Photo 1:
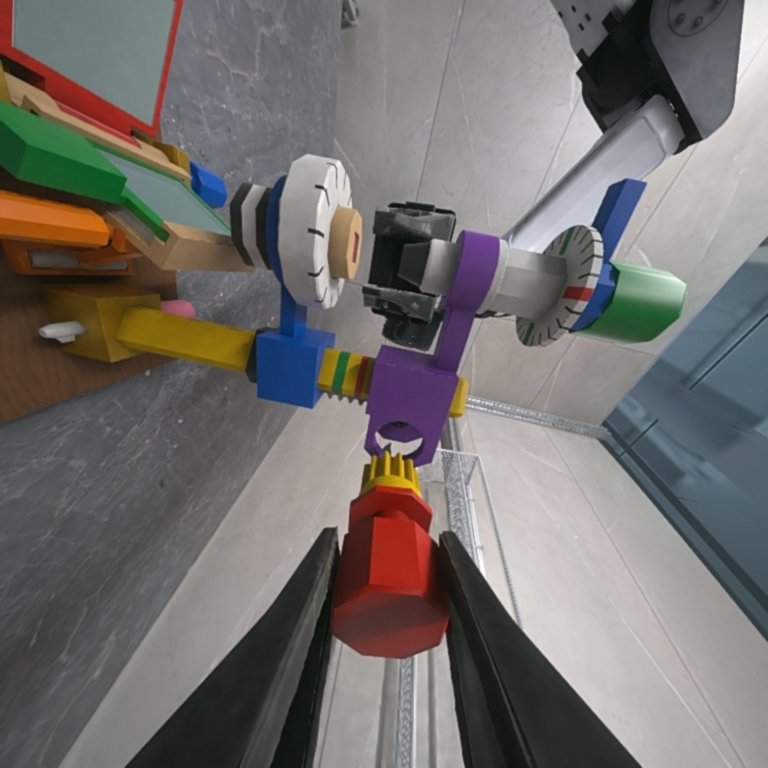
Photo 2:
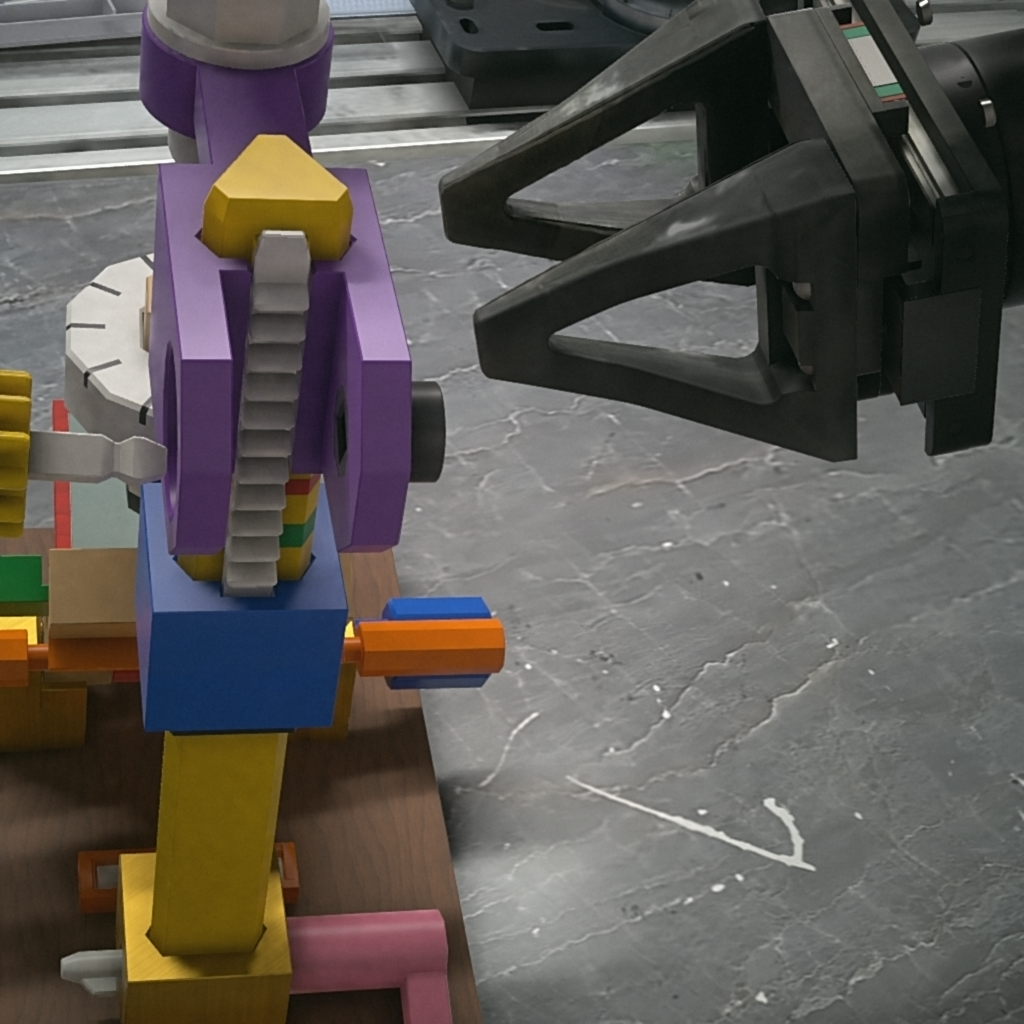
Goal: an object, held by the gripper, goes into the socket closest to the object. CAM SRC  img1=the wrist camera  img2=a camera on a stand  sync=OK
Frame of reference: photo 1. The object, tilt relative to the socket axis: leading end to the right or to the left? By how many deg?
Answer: left, 3.3°
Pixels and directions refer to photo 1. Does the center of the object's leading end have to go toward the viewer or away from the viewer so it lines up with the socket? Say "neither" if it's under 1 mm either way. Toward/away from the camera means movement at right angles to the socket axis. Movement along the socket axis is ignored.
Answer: toward
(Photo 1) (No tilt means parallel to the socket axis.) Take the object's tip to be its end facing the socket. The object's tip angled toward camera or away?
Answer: away
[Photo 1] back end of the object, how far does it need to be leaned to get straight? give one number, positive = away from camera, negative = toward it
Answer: +1.7°
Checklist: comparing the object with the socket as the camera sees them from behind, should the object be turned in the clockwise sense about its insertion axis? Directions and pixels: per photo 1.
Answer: No
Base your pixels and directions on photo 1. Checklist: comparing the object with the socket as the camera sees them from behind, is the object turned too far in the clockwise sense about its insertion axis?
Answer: Yes
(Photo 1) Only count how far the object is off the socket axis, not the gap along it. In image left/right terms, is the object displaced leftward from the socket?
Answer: Yes
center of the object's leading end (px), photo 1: [390, 446]
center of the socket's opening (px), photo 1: [399, 418]
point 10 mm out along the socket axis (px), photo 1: [399, 426]
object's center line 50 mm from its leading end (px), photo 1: [389, 520]
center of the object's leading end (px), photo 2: [165, 463]
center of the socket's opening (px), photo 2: [341, 431]
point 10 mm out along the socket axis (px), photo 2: [281, 431]
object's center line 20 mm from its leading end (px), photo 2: [40, 455]
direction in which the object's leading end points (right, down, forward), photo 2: [0.97, 0.05, 0.24]
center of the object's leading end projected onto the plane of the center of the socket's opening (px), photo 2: [341, 462]
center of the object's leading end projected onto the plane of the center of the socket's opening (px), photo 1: [393, 420]
